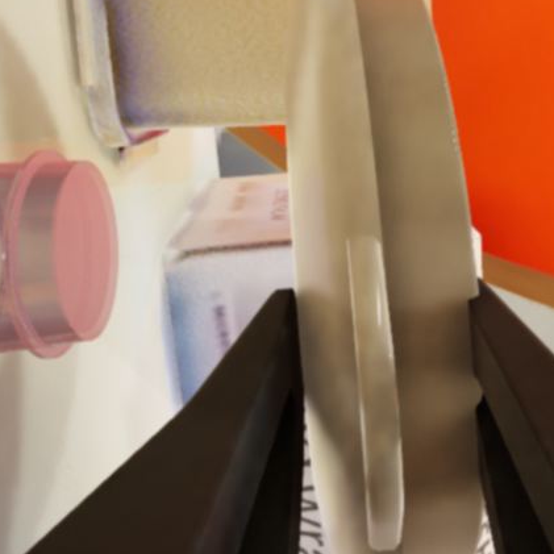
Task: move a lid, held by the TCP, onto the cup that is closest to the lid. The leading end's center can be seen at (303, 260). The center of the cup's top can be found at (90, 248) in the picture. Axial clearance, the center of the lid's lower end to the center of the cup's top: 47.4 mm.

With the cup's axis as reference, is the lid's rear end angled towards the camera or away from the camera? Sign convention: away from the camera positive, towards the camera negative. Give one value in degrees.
1
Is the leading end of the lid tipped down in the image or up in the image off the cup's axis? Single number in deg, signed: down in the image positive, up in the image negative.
0
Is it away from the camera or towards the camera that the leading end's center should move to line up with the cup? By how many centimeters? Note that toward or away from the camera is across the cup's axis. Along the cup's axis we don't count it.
0.0 cm
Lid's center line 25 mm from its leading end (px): (412, 251)
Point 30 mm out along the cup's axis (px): (224, 237)
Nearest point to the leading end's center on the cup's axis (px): (301, 230)
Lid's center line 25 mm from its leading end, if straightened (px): (413, 250)
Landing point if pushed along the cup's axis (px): (91, 278)
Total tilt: 1°
